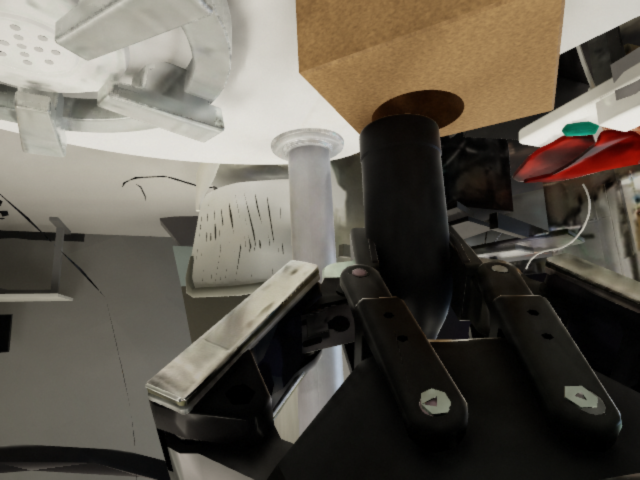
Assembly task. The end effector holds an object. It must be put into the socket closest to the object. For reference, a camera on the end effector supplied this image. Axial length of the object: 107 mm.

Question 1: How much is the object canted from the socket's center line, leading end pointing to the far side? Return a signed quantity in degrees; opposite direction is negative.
0
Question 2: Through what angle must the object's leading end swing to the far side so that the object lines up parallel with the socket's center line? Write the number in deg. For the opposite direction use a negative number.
0
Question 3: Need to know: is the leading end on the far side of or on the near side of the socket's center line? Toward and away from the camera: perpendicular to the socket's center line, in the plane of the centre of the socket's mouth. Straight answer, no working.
Far side
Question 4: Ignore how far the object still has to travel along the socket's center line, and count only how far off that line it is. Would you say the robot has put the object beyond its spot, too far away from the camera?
Yes
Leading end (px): x=398, y=130
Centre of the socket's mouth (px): x=416, y=115
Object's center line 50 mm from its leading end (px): x=407, y=252
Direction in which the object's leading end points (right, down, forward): [-0.03, -0.98, 0.19]
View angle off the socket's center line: 64°
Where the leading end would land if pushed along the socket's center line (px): x=398, y=129
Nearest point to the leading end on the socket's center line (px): x=417, y=117
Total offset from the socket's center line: 12.2 mm
